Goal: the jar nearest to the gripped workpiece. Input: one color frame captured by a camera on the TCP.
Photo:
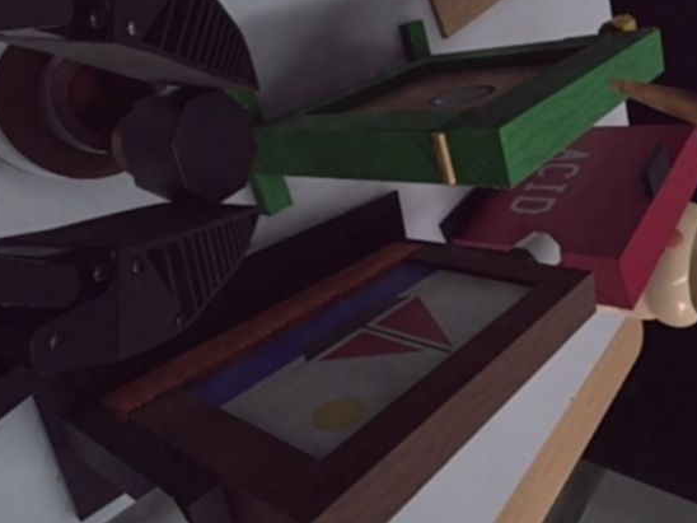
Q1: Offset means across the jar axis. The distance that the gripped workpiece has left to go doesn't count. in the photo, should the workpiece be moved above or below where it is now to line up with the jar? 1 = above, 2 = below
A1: 1
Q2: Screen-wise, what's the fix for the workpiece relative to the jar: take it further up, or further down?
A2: Take it further up on the screen.
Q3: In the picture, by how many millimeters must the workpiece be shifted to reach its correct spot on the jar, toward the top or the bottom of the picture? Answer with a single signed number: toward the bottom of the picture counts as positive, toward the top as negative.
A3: -14.2 mm
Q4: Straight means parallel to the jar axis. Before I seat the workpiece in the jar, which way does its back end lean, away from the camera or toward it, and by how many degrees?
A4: Away from the camera, by 17 degrees.
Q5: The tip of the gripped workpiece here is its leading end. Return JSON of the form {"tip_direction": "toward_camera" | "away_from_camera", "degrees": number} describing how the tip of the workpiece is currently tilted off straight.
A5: {"tip_direction": "toward_camera", "degrees": 17}
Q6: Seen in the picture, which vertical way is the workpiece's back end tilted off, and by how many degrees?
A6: Down, 3°
